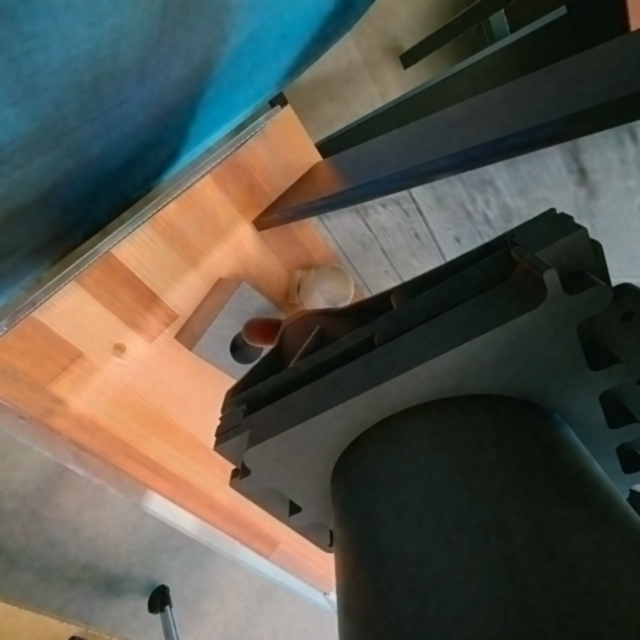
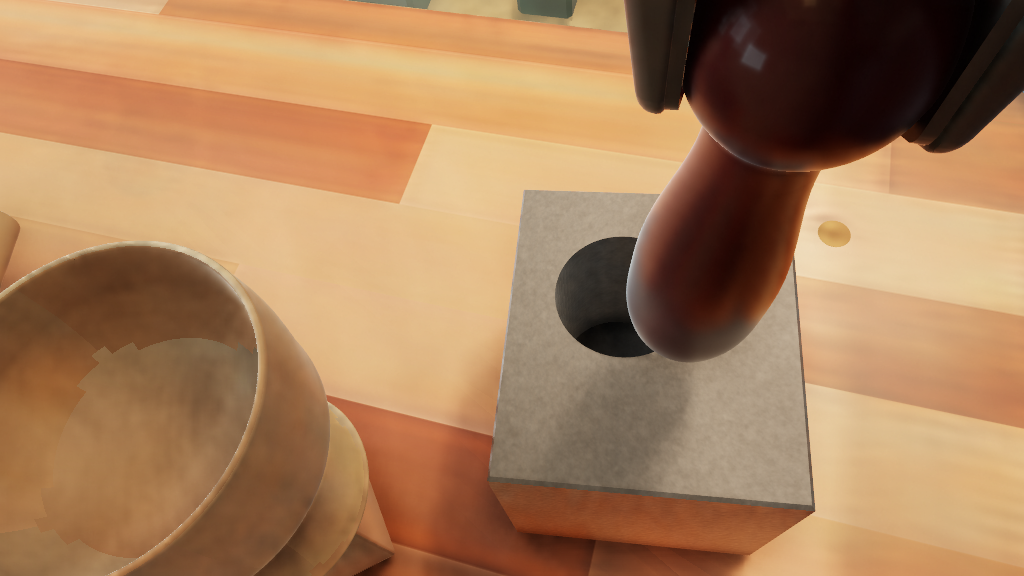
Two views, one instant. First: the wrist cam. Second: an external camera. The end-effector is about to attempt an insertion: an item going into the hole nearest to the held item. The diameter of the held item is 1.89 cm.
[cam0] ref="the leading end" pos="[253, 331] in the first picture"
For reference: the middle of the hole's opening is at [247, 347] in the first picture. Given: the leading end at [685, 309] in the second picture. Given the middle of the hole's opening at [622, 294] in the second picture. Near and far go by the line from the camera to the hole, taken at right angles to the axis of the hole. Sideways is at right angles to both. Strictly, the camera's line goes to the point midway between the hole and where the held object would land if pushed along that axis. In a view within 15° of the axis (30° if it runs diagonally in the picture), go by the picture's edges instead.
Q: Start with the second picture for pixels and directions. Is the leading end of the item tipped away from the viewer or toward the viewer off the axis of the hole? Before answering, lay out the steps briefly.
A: Leading end at [685, 309]
50 mm back along its center line: [764, 137]
If it were straight, that would be at [748, 67]
The difference has a component of 63.3 px toward the viewer
At about 8.63 px/mm, that's 63.3 / 8.63 = 7.3 mm
Its rear end leans asin(7.3 / 50) = 8° that way, so its leading end points away from the viewer
=> away
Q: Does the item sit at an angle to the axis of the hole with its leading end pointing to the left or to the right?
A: left
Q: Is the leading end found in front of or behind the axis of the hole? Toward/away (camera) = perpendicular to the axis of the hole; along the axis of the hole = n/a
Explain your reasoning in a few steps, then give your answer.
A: The second picture: leading end at [685, 309], hole at [622, 294]
The first picture: leading end at [253, 331], hole at [247, 347]
Let g be the gap along the axis, d the offset away from the second picture's camera, and s the offset to the right in the second picture
s ≈ 10.4 mm
In the second picture it looks -1.6 mm out along the axis: 0.46 g + 0.89 d - 0.08 s = -1.6
In the first picture it looks -1.1 mm out along the axis: 0.41 g - 0.23 d - 0.88 s = -1.1
Solving: g = 14.8 mm, d = -8.5 mm
=> in front
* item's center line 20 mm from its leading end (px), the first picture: [268, 331]
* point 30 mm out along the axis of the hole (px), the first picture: [265, 356]
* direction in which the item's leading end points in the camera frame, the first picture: [-0.60, 0.01, 0.80]
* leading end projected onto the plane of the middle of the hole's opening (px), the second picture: [675, 347]
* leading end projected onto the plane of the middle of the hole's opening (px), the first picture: [245, 327]
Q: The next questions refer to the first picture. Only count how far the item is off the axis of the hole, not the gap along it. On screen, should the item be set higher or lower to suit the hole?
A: lower
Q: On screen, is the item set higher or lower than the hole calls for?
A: higher
